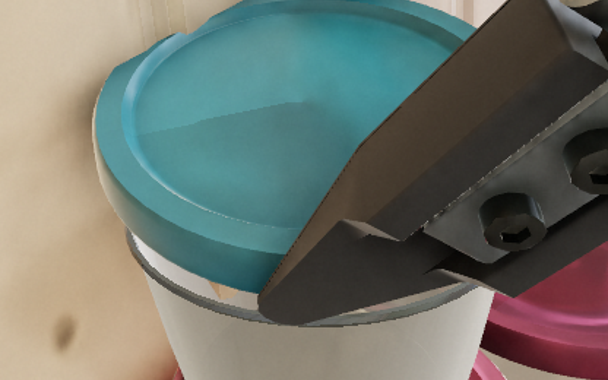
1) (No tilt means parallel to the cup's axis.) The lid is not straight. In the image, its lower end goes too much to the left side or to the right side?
left

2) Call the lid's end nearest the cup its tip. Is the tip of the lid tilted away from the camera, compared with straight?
Yes

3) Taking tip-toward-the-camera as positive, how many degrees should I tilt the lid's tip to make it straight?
16 degrees

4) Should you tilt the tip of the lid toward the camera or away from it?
toward
